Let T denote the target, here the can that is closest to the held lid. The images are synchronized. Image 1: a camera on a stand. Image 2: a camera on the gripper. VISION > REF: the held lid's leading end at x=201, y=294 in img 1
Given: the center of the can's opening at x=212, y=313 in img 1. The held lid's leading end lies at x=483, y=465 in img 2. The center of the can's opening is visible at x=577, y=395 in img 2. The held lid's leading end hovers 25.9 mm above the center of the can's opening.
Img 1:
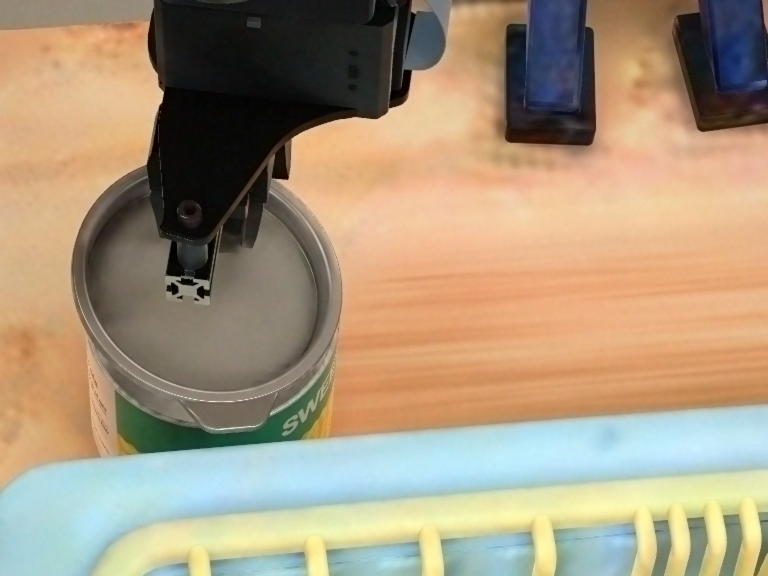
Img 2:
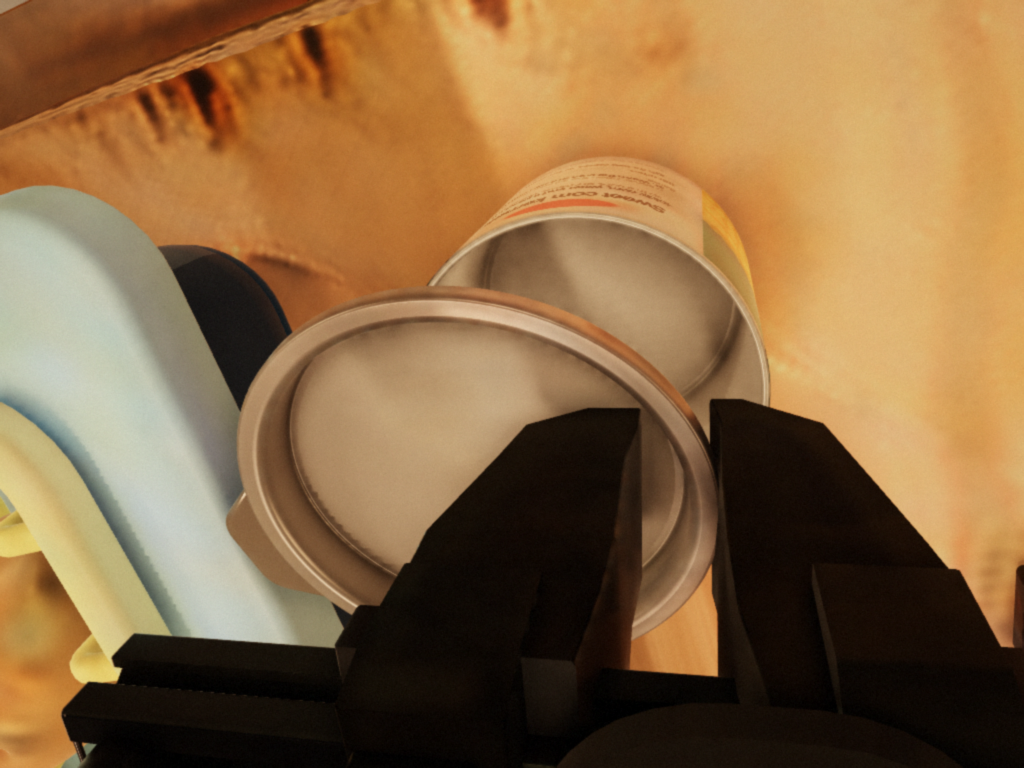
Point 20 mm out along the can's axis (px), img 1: x=212, y=272
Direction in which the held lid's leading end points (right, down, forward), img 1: [-0.25, 0.45, 0.86]
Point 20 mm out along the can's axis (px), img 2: x=558, y=454
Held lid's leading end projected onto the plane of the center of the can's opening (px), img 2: x=520, y=387
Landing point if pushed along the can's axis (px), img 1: x=201, y=347
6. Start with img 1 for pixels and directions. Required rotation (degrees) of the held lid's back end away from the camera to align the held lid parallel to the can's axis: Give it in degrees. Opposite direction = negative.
1.2
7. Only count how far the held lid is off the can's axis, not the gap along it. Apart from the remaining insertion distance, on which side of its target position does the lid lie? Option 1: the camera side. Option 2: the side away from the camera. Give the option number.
1
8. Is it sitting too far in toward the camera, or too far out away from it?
Too far in toward the camera
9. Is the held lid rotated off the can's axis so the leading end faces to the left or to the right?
Left
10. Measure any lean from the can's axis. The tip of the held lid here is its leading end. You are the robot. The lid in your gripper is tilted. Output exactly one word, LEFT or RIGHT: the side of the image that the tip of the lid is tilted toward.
LEFT
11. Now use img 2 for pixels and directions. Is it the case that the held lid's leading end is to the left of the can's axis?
Yes
